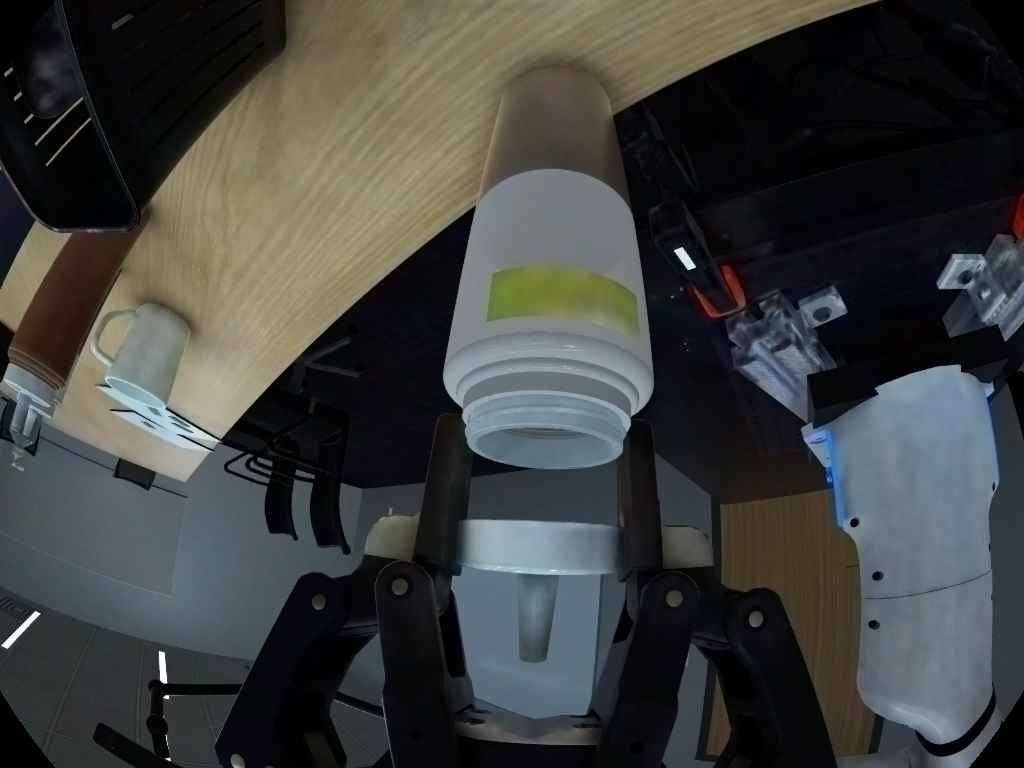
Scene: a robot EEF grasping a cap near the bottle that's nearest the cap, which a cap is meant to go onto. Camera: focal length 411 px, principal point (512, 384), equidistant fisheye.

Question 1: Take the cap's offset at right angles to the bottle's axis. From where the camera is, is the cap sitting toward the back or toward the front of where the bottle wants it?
back
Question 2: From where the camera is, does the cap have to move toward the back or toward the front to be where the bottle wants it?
front
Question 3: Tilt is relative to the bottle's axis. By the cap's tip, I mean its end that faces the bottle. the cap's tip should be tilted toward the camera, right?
no
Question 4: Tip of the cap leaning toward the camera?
Yes
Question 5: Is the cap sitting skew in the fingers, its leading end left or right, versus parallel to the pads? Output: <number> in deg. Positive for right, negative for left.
0.3
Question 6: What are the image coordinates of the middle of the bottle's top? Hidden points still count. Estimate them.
(544, 451)
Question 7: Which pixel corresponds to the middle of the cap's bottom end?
(540, 526)
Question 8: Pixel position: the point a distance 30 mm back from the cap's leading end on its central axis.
(533, 646)
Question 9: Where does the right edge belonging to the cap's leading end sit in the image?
(622, 528)
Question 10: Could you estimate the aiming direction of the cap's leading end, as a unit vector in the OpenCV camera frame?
[0.06, -0.92, 0.40]
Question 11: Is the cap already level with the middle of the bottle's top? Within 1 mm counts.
no
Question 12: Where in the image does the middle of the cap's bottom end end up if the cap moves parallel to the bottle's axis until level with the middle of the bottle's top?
(544, 467)
